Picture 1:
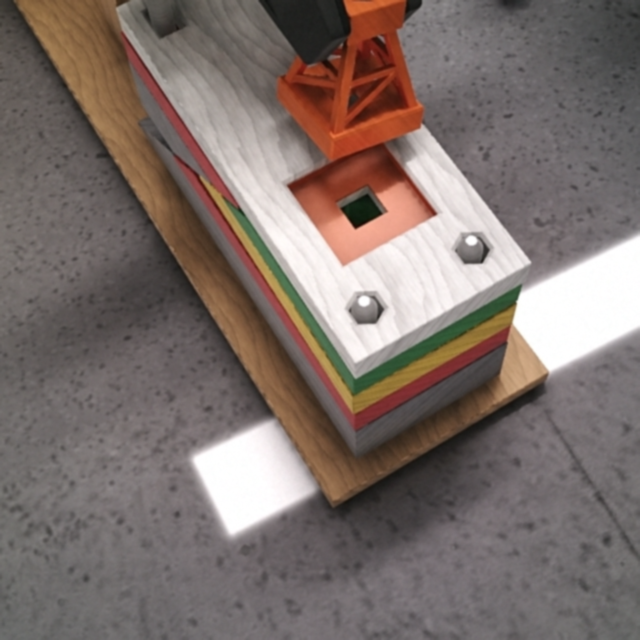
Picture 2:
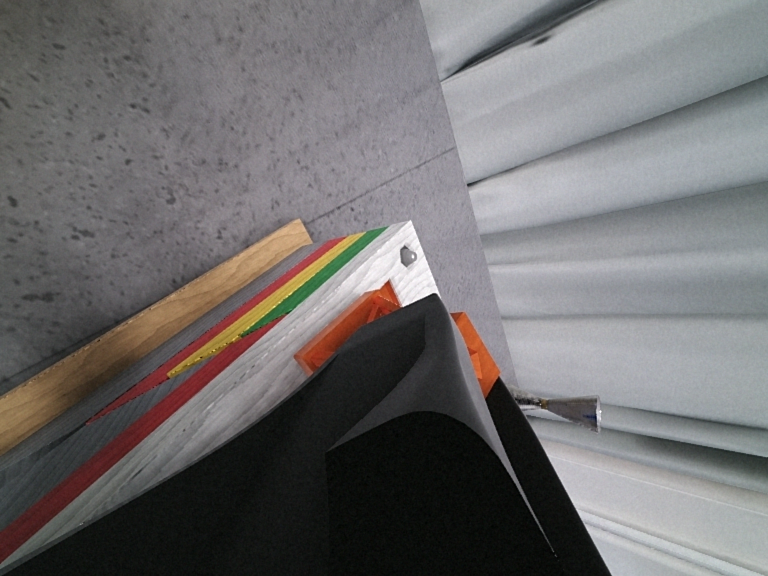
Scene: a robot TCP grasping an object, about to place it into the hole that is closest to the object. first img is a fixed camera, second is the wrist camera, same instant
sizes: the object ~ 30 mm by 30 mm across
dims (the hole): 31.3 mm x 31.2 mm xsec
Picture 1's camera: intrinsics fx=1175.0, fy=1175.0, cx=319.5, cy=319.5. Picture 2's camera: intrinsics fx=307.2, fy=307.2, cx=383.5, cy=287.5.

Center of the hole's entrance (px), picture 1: (361, 197)
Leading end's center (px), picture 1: (348, 114)
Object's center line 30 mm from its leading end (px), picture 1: (357, 25)
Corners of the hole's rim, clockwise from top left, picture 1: (283, 182), (379, 131), (441, 212), (342, 267)
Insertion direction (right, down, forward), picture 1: [0.04, 0.43, 0.90]
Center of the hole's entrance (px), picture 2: (387, 334)
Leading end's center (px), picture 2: (359, 359)
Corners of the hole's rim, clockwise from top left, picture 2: (391, 276), (419, 338), (381, 396), (343, 329)
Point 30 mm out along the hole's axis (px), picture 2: (460, 339)
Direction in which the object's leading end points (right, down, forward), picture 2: [-0.57, 0.13, 0.81]
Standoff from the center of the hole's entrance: 7 mm
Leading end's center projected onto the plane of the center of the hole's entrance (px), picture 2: (343, 356)
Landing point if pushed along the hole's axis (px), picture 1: (348, 129)

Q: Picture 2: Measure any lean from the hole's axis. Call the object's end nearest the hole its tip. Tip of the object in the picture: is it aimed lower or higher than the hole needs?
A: lower

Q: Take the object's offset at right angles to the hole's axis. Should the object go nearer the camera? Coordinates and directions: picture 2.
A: No

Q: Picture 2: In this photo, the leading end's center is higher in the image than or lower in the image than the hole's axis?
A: Lower

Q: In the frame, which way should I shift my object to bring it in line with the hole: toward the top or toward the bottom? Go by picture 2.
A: top

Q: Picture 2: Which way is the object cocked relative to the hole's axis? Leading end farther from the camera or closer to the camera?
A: Farther
